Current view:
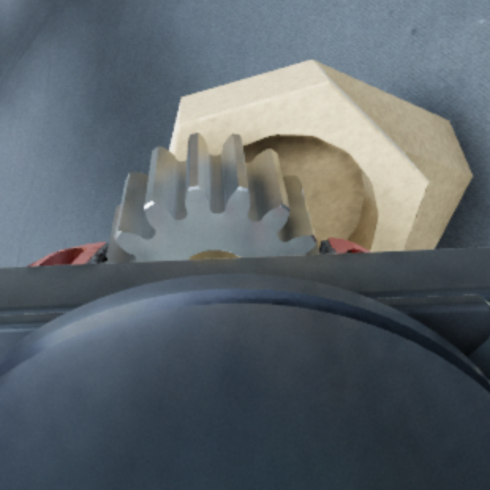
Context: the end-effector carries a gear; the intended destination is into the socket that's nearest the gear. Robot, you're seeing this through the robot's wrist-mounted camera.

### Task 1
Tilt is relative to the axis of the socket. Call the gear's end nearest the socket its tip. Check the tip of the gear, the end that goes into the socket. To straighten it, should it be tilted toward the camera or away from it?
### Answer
Away from it

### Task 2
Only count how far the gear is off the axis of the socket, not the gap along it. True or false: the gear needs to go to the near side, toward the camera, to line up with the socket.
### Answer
False

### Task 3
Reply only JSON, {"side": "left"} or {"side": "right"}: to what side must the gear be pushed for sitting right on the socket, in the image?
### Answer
{"side": "right"}

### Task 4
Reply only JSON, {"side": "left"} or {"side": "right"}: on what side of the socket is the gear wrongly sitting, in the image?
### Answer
{"side": "left"}

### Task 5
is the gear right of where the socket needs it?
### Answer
no
